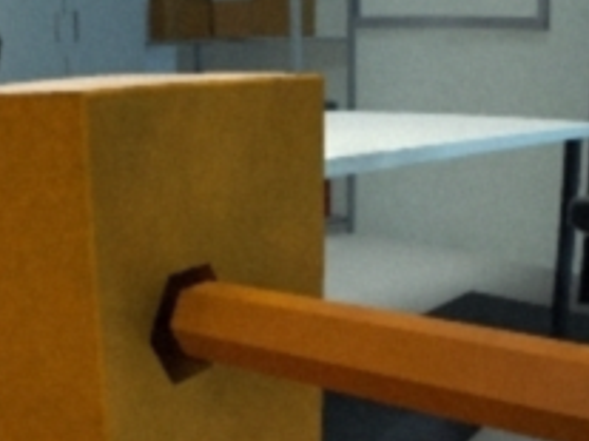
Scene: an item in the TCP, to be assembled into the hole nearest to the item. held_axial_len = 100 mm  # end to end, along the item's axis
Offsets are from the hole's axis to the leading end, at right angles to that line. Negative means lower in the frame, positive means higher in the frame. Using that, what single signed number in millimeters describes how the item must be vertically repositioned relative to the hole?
-0.7 mm

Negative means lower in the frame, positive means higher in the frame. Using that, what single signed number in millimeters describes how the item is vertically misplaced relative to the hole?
+0.7 mm

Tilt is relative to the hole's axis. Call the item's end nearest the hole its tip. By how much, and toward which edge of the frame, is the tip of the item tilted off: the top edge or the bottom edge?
2° toward the bottom edge

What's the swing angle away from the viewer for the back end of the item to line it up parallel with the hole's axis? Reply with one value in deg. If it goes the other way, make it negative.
3

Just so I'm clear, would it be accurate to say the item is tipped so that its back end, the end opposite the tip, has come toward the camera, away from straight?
Yes

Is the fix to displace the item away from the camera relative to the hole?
Yes

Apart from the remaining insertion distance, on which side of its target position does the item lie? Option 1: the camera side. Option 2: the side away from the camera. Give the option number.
1

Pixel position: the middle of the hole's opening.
(191, 323)

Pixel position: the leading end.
(191, 316)

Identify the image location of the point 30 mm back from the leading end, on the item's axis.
(483, 371)

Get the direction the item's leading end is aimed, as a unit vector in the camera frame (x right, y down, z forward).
[-0.75, -0.15, 0.64]

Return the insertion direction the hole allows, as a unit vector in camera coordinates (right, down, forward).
[-0.77, -0.20, 0.60]

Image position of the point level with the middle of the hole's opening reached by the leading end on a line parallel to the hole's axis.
(164, 310)

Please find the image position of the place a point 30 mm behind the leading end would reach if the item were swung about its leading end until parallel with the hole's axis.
(485, 387)

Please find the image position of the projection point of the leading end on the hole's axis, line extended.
(217, 330)
